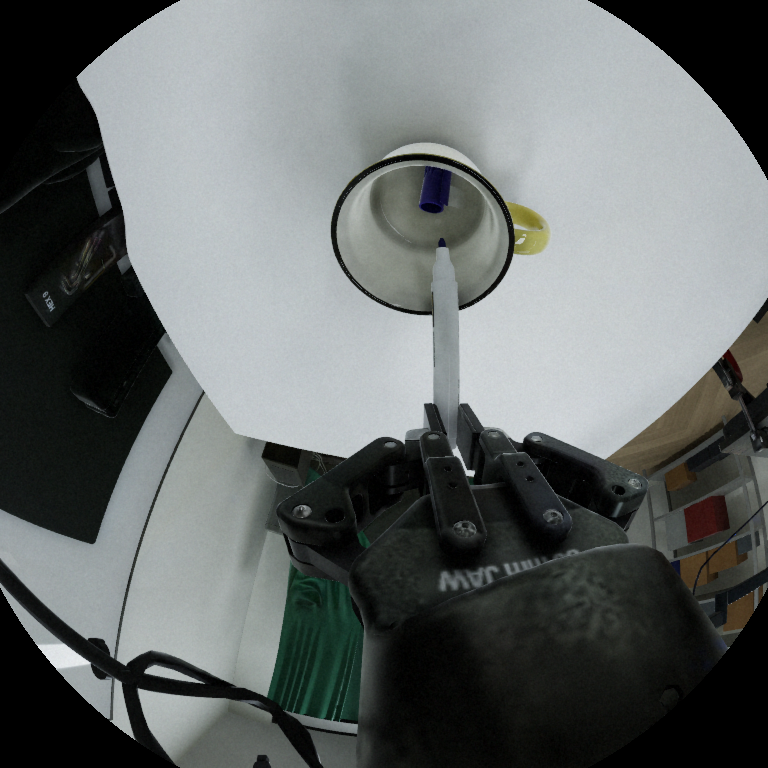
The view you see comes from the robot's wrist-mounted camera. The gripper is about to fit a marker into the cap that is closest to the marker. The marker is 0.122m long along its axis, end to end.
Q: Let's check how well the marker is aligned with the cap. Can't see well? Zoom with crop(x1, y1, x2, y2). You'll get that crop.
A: crop(380, 170, 490, 280)
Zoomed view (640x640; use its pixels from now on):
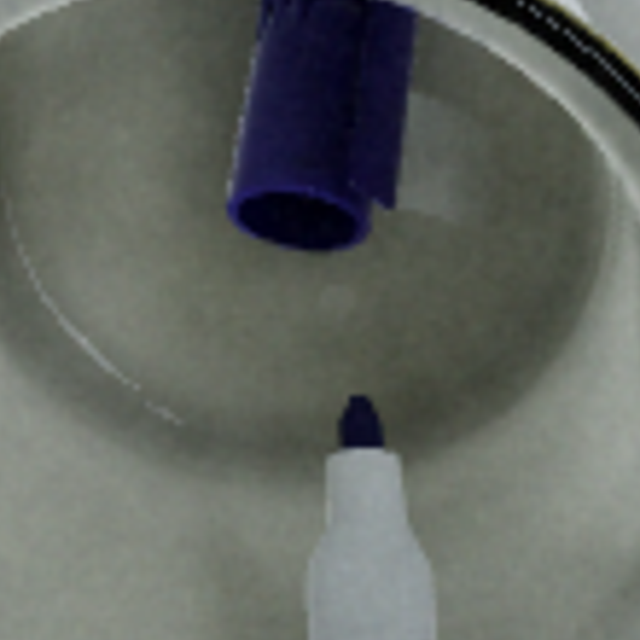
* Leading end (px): (358, 394)
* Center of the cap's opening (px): (297, 221)
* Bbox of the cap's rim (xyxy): [236, 191, 358, 248]
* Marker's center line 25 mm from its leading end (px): (371, 624)
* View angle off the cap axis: 62°
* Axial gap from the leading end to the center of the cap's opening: 21.9 mm
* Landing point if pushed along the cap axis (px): (385, 212)
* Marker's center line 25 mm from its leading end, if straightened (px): (322, 623)
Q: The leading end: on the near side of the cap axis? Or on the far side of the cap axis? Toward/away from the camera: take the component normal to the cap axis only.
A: Near side
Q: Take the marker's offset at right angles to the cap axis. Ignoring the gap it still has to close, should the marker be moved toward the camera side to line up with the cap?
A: No
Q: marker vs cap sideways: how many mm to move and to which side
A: 8.9 mm, left
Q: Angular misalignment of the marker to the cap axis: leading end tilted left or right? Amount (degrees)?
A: Left, 11°
